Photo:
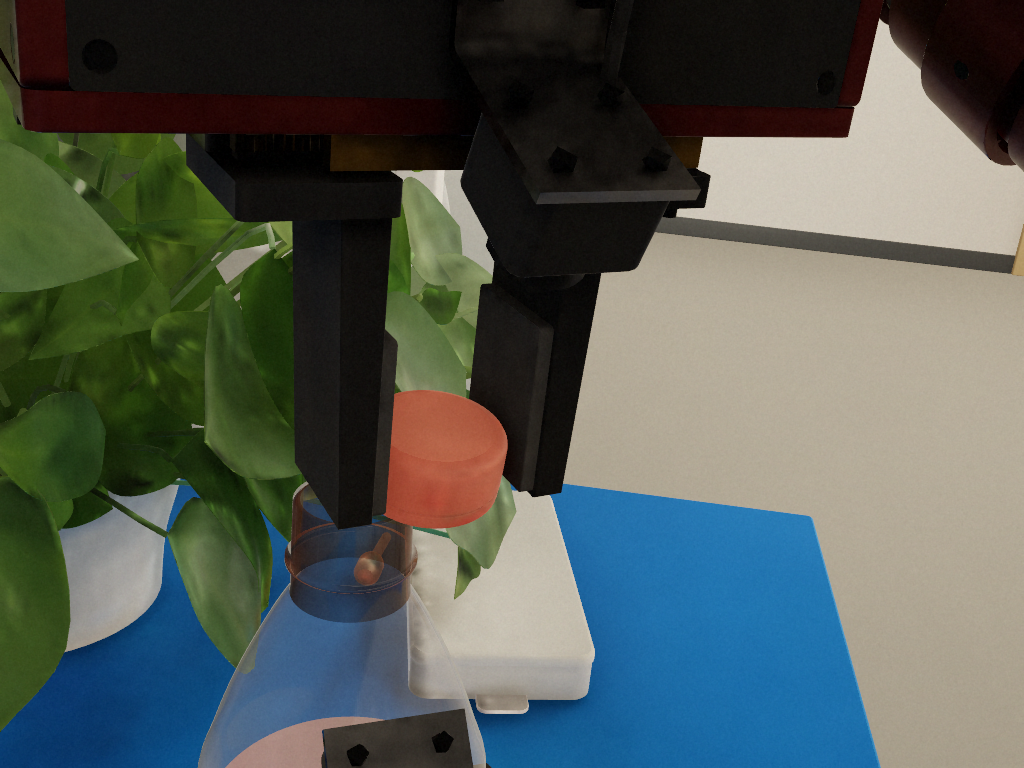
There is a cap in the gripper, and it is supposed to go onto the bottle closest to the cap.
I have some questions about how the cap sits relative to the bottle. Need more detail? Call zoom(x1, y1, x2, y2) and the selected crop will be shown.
zoom(140, 320, 560, 740)
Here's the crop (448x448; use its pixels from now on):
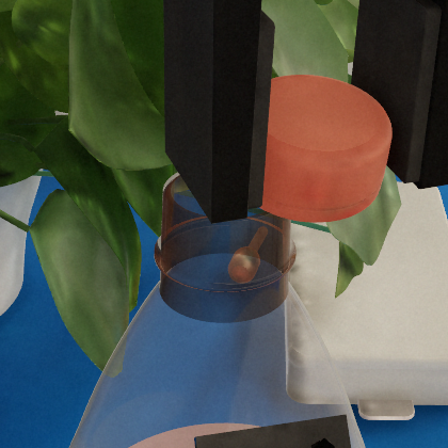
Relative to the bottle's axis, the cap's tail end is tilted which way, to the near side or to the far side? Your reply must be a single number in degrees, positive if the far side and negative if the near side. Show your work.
Leading end at [305, 175]
10 mm back along its center line: [312, 133]
If it were straight, that would be at [309, 128]
The difference has a component of 4.0 px to the near side
At about 2.21 px/mm, that's 4.0 / 2.21 = 1.8 mm
Its tail end leans asin(1.8 / 10) = 10° that way, so its leading end points to the far side
So: -10
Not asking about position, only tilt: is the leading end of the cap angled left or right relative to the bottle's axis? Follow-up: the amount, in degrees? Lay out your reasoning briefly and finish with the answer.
Leading end at [305, 175]
10 mm back along its center line: [312, 133]
If it were straight, that would be at [309, 128]
The difference has a component of 3.6 px right
At about 5.23 px/mm, that's 3.6 / 5.23 = 0.7 mm
Its tail end leans asin(0.7 / 10) = 4° that way, so its leading end points left
So: 4° left
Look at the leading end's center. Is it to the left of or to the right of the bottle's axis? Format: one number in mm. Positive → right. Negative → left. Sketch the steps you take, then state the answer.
Leading end at [305, 175], bottle at [228, 190]
Gap along the axis ≈ 5.6 mm
Pushed straight on, it lands at [304, 200]
Its miss has a component of 76.6 px right
Scale that way ≈ 5.09 px/mm
Offset = 76.6 / 5.09 = 15.0 mm
So: 15.0
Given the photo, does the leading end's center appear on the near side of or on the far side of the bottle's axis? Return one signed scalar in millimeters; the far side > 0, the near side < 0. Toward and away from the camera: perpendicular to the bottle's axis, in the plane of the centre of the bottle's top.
-2.9
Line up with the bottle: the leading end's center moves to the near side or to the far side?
Far side
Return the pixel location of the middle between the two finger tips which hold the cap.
[307, 163]
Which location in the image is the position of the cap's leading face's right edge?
[380, 182]
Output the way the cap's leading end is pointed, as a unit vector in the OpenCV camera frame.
[-0.17, 0.84, 0.52]
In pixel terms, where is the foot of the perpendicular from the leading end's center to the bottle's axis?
[229, 164]
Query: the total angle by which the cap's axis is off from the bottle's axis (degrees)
11
